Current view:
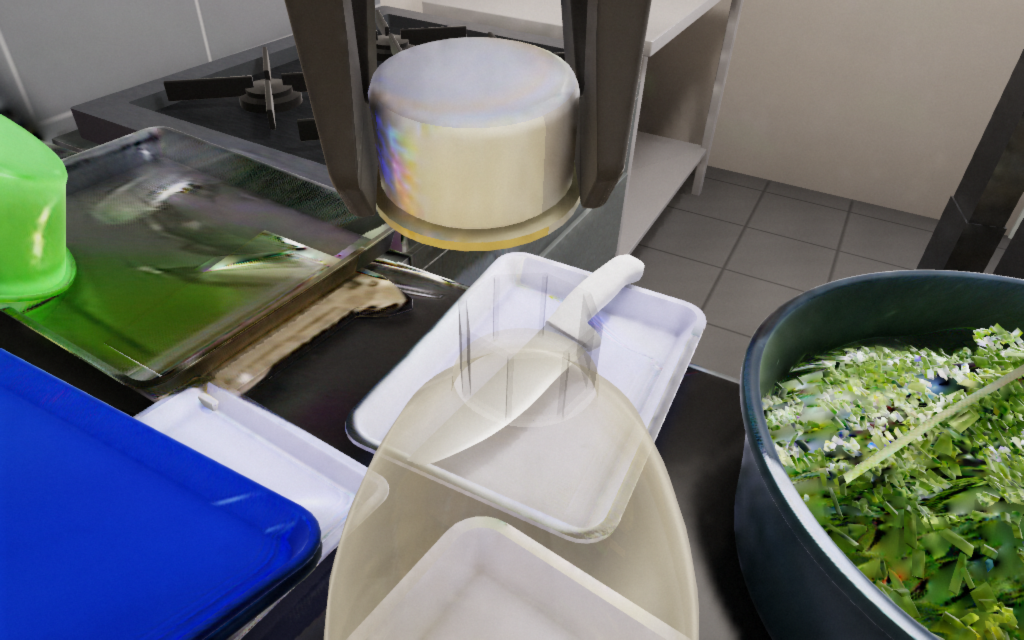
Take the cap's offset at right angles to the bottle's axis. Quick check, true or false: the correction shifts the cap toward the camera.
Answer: True

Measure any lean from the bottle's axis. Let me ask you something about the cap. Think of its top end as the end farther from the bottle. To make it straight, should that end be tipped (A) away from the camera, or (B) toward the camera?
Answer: A

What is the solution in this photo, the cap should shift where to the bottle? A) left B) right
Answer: B

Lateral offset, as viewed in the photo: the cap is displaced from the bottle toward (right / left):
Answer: Left

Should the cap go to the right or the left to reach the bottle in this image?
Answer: The right
